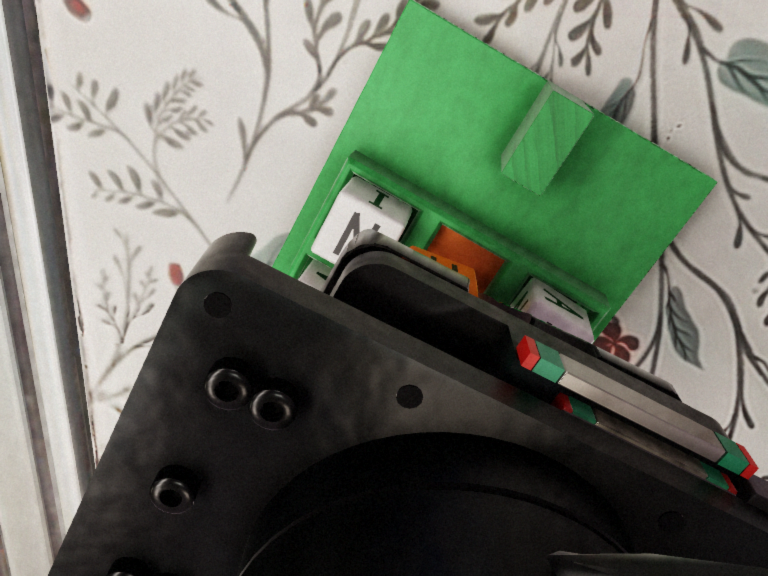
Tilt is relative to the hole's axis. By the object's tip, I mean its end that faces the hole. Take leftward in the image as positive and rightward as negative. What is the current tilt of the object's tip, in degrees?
6°
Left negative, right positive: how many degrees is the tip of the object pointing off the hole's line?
-6°
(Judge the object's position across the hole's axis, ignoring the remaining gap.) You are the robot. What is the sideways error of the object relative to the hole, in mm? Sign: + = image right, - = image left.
-7 mm
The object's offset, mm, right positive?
-7 mm
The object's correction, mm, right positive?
7 mm
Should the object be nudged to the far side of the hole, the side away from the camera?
No
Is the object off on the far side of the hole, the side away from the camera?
Yes
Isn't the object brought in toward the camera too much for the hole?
No
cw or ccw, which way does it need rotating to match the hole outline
cw
